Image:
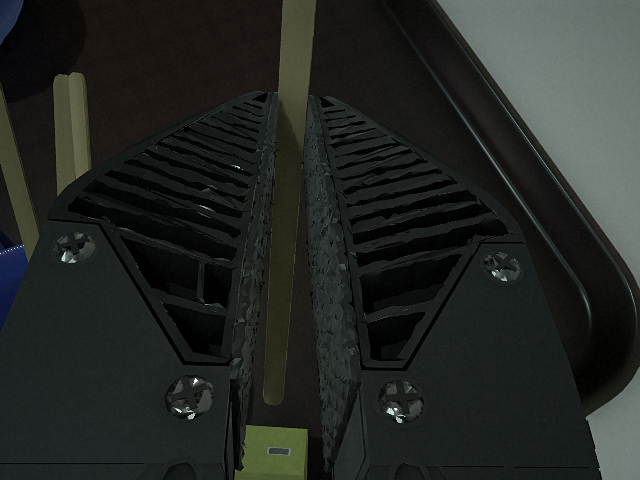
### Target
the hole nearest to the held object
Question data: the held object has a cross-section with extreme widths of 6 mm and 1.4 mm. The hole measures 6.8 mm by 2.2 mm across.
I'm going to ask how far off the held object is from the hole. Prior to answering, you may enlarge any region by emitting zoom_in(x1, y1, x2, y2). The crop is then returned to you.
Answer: zoom_in(200, 310, 370, 480)
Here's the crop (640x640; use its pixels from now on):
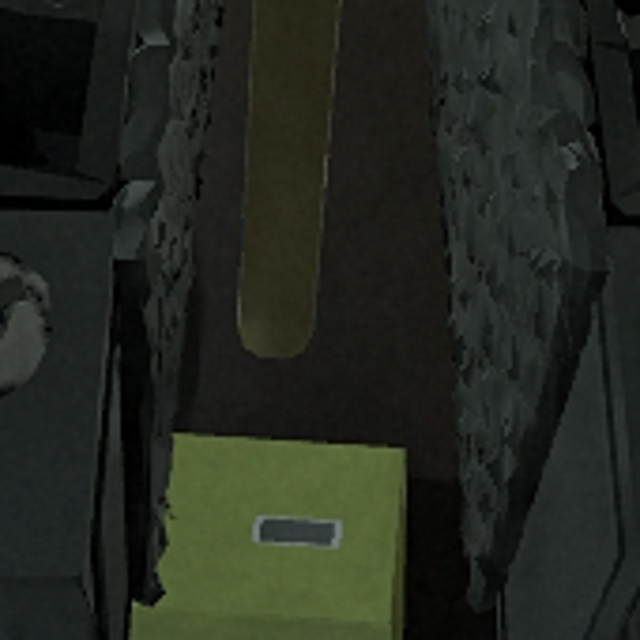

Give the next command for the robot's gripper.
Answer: Swing the held object's rear end 5 deg left and 5 deg to the near side, pivoting on its leading end. Move the held object 1 mm right and 1 mm to the far side. Then push it straight in.
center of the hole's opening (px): (297, 531)
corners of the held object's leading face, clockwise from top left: (243, 341), (306, 347), (304, 361), (241, 355)
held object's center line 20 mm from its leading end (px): (285, 178)
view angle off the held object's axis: 38 deg
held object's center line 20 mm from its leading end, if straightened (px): (264, 197)
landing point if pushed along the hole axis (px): (285, 547)
